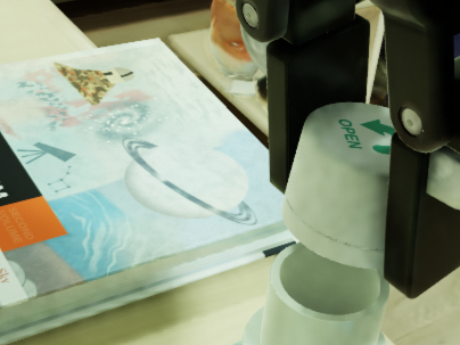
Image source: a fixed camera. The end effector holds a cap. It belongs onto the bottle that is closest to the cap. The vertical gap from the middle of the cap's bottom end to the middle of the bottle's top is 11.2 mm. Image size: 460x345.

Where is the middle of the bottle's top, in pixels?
(330, 277)
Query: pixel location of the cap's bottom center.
(354, 223)
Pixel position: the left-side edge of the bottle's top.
(270, 265)
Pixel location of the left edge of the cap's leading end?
(282, 204)
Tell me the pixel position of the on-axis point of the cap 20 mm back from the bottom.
(378, 139)
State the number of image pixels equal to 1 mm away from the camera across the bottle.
3.2
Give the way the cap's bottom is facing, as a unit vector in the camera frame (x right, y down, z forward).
[-0.22, 0.86, 0.47]
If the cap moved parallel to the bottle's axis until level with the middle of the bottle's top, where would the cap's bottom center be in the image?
(346, 264)
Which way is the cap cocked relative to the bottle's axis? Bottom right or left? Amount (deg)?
Left, 3 deg
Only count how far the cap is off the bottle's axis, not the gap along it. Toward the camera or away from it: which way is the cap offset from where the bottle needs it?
Away
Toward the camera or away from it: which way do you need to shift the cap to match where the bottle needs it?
Toward
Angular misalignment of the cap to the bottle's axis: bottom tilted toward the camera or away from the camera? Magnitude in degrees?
Toward, 6 deg
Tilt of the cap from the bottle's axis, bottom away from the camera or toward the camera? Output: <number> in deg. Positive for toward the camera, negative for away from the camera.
6
